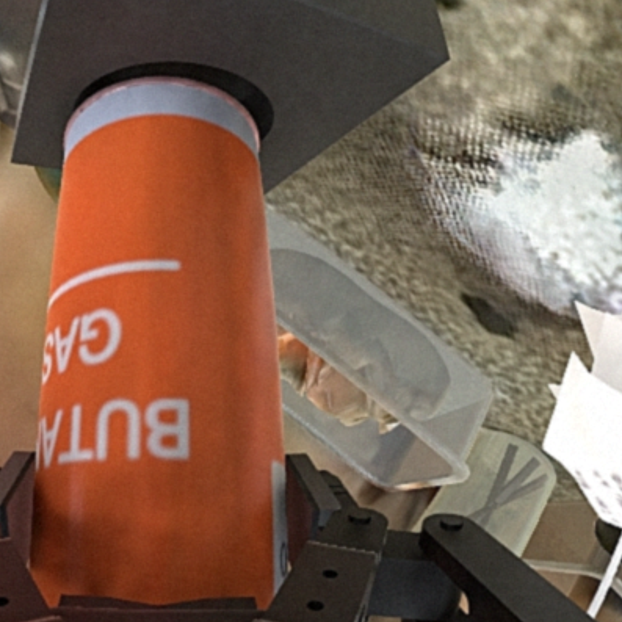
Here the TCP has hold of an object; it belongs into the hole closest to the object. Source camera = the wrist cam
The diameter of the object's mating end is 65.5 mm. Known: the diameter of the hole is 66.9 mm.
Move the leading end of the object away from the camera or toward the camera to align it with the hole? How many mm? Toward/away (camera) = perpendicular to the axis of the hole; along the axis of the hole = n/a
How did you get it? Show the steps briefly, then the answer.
Leading end at (161, 146), hole at (173, 120)
Gap along the axis ≈ 7.6 mm
Pushed straight in, it lands at (161, 127)
Its miss has a component of 7.4 px away from the camera
Scale that way ≈ 1.46 px/mm
Offset = 7.4 / 1.46 = 5.1 mm
=> toward, 5.1 mm
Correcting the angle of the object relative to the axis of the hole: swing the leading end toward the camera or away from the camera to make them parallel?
toward
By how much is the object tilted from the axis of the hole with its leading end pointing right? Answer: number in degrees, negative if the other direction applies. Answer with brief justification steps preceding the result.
Leading end at (161, 146)
50 mm back along its center line: (161, 274)
If it were straight, that would be at (156, 289)
The difference has a component of 4.4 px right
At about 3.32 px/mm, that's 4.4 / 3.32 = 1.3 mm
Its rear end leans asin(1.3 / 50) = 1° that way, so its leading end points left
=> -1
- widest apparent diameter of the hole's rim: 200 px
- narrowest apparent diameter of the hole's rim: 102 px
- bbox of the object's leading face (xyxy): [64, 73, 257, 202]
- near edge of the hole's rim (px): (176, 61)
